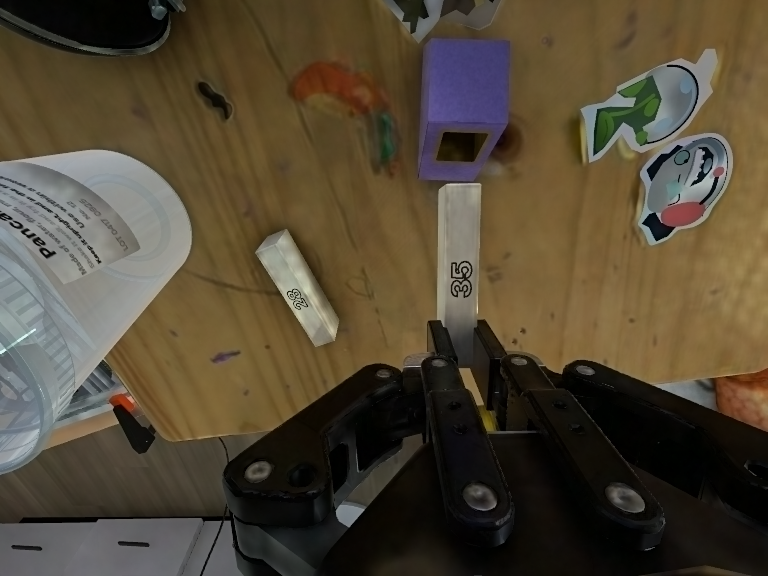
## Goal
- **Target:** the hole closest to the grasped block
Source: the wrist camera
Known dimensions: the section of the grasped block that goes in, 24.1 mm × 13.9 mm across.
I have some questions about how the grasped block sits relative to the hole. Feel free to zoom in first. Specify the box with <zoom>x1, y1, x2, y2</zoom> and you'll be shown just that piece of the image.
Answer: <zoom>310, 40, 660, 390</zoom>
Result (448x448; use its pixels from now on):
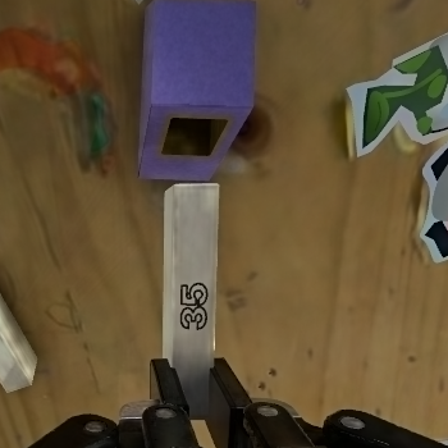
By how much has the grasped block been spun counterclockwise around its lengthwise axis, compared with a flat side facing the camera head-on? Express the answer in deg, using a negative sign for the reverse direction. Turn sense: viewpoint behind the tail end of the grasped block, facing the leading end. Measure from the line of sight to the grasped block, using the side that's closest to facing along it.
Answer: -9
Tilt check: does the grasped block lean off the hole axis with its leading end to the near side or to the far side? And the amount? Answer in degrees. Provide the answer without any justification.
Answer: Near side, 14°
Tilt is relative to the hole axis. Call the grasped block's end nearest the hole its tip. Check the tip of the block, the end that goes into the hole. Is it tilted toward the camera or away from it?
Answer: Toward the camera
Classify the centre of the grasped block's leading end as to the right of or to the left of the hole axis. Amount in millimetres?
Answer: Left, 0.1 mm
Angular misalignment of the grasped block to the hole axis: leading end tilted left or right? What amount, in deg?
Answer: Left, 1°
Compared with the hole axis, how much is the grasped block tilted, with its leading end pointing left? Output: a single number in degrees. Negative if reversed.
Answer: 1
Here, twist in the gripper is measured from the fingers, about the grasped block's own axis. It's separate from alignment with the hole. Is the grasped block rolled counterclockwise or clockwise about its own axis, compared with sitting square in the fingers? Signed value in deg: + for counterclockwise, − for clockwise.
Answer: 0
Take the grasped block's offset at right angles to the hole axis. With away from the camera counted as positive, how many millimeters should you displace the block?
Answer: 4.0 mm
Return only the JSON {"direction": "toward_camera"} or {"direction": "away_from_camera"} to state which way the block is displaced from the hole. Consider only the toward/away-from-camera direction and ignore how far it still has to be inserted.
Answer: {"direction": "toward_camera"}
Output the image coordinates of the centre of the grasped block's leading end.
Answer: (190, 187)
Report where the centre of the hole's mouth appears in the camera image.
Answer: (192, 138)
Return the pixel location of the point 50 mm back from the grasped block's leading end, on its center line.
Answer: (186, 337)
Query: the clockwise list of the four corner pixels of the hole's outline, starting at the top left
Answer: (171, 117), (228, 119), (209, 156), (161, 154)
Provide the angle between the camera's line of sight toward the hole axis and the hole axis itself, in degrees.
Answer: 66°
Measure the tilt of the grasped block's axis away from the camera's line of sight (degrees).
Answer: 85°
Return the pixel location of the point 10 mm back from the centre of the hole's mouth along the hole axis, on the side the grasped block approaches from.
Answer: (191, 167)
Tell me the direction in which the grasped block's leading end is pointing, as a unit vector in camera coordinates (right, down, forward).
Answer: [-0.01, -0.99, -0.17]
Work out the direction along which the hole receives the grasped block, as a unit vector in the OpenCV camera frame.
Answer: [0.05, -1.00, 0.07]
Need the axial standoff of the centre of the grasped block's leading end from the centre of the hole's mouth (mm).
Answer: 18.1 mm
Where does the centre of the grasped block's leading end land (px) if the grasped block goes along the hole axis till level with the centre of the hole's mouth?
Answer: (191, 133)
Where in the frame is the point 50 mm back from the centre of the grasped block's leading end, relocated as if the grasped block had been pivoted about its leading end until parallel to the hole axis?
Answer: (184, 340)
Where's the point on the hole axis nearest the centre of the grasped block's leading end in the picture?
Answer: (190, 191)
